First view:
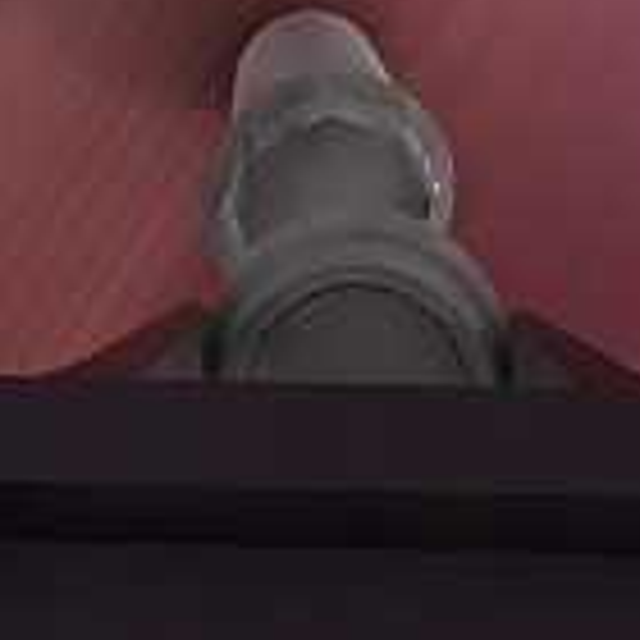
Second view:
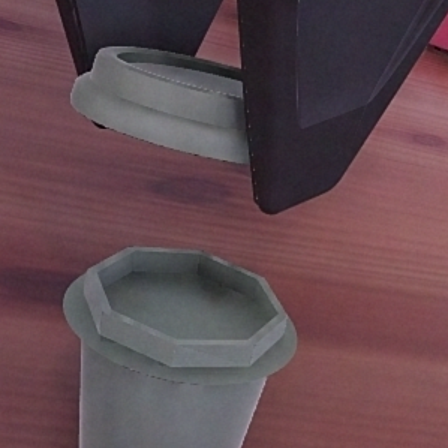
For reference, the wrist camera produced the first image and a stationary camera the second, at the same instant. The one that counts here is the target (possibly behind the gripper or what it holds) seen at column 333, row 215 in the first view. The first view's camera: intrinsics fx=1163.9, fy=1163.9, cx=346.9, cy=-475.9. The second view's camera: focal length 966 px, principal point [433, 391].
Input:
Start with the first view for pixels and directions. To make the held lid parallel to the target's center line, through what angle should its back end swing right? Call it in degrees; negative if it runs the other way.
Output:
+7

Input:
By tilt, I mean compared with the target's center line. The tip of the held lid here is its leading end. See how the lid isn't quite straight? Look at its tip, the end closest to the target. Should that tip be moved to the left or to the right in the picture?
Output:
Left

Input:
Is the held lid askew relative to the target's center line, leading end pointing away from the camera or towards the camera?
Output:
Away

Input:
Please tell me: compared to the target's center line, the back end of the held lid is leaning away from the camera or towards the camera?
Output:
Towards

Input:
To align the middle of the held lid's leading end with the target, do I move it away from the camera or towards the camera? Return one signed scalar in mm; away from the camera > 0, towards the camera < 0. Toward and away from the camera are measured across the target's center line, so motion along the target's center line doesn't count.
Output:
-1.8

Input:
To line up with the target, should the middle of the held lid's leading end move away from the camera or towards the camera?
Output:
Towards
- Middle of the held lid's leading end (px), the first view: [357, 369]
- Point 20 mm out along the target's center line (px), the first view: [353, 314]
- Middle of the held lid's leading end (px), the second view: [208, 130]
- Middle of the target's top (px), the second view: [189, 293]
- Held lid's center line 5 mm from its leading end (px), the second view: [214, 93]
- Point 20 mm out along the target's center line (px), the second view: [213, 173]
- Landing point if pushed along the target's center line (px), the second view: [177, 294]
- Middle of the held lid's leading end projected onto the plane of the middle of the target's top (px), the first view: [330, 229]
